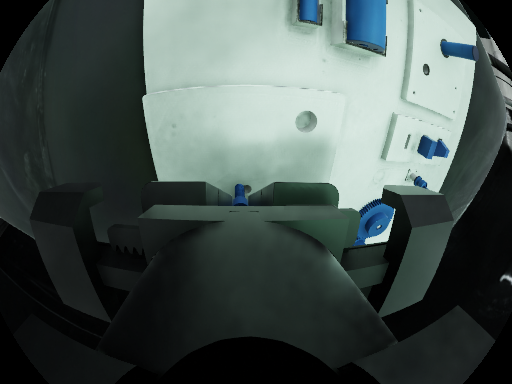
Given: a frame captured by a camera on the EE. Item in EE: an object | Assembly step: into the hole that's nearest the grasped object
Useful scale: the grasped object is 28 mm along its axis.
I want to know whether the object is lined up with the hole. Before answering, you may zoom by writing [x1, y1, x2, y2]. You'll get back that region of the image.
[200, 130, 300, 230]
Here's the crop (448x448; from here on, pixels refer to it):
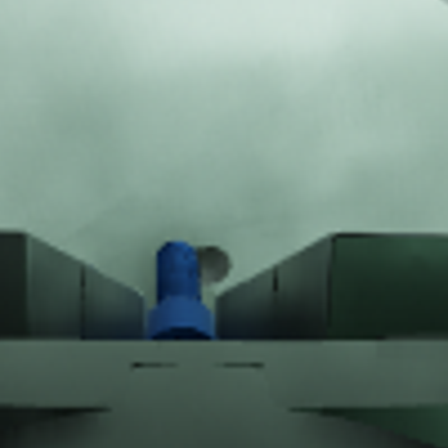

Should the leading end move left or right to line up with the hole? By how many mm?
6 mm right

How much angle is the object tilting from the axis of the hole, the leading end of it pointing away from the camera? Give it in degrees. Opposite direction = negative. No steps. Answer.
-1

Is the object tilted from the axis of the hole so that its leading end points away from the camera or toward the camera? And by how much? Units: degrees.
1° toward

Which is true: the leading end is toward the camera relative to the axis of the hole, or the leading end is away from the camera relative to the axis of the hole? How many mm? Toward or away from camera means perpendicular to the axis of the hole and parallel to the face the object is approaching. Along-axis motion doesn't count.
3 mm toward
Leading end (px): (176, 258)
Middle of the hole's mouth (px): (207, 266)
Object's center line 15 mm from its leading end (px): (178, 307)
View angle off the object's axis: 34°
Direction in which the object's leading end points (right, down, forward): [-0.09, -0.58, 0.81]
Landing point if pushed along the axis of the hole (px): (176, 254)
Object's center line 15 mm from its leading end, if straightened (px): (178, 306)
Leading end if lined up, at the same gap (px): (207, 270)
